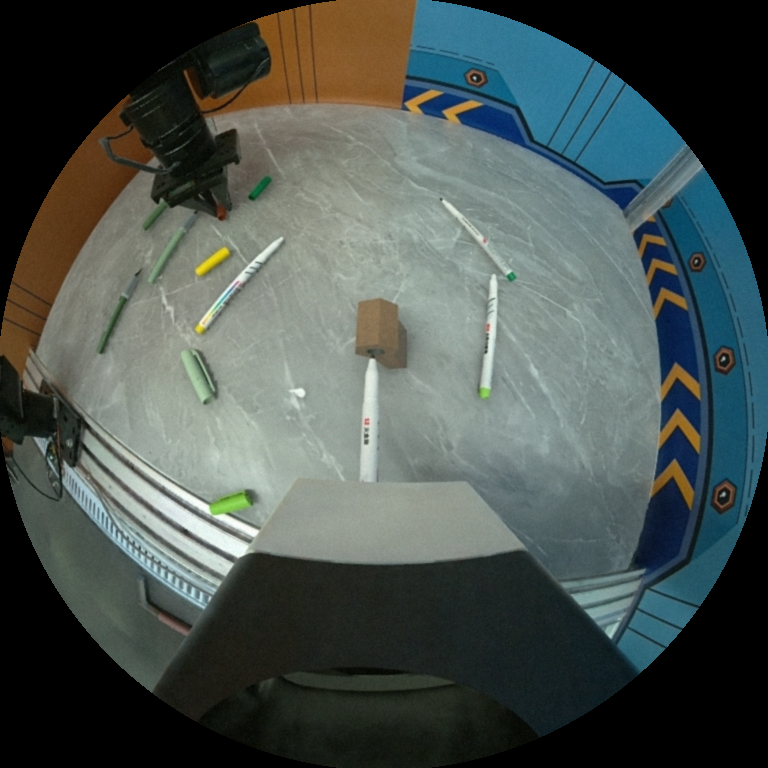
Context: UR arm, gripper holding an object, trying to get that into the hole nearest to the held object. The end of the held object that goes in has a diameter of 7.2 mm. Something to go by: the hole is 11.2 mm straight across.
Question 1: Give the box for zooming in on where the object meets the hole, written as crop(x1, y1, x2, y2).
crop(320, 310, 420, 410)
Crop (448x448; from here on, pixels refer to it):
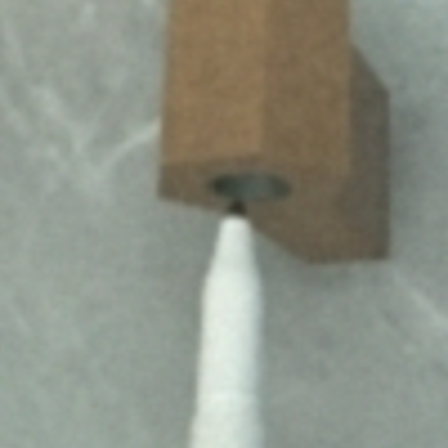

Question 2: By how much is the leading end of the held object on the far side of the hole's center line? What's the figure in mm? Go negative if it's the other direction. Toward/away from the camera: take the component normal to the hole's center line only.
-8.3

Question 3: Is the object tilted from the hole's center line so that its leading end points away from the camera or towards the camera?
away

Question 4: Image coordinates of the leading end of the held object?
(236, 199)

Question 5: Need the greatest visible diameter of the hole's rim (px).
75 px

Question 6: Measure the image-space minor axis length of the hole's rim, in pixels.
24 px

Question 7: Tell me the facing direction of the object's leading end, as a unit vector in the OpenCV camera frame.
[0.02, -0.92, 0.38]

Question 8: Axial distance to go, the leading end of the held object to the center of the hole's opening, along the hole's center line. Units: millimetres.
4.7 mm

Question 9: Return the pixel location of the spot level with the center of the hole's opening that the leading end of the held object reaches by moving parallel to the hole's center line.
(238, 168)

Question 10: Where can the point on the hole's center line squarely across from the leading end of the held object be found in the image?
(248, 217)
